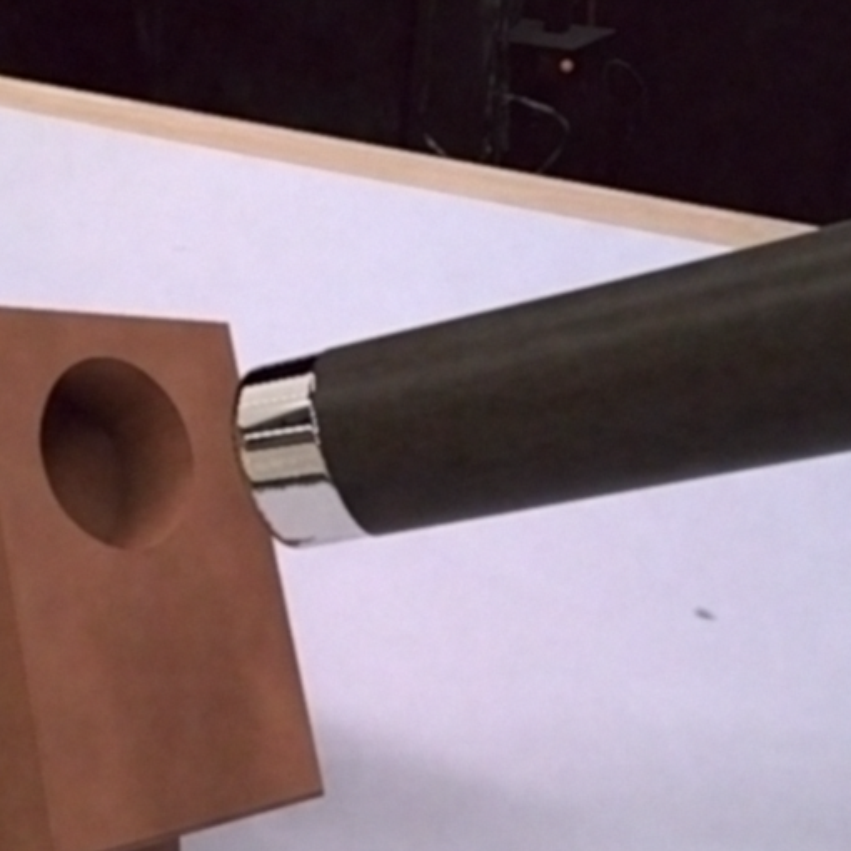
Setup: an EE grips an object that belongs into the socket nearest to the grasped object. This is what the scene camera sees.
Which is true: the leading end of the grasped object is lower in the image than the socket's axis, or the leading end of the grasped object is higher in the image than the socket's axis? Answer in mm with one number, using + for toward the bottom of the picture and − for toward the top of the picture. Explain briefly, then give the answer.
Leading end at [265, 459], socket at [120, 451]
Gap along the axis ≈ 16.8 mm
Pushed straight in, it lands at [155, 500]
Its miss has a component of 58.4 px toward the bottom of the picture
Scale that way ≈ 9.46 px/mm
Offset = 58.4 / 9.46 = 6.2 mm
Answer: 6.2

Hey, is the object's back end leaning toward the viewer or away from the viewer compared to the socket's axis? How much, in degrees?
away, 19 degrees

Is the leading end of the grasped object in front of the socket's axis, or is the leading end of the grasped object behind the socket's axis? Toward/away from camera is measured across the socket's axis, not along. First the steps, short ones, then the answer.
Leading end at [265, 459], socket at [120, 451]
Gap along the axis ≈ 16.8 mm
Pushed straight in, it lands at [155, 500]
Its miss has a component of 15.1 px away from the viewer
Scale that way ≈ 6.92 px/mm
Offset = 15.1 / 6.92 = 2.2 mm
Answer: behind

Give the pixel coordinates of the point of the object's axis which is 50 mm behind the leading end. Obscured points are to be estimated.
[781, 335]

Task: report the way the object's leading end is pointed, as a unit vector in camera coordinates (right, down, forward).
[-0.91, 0.24, 0.35]

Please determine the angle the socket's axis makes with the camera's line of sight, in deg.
43 degrees

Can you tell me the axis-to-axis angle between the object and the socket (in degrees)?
20 degrees
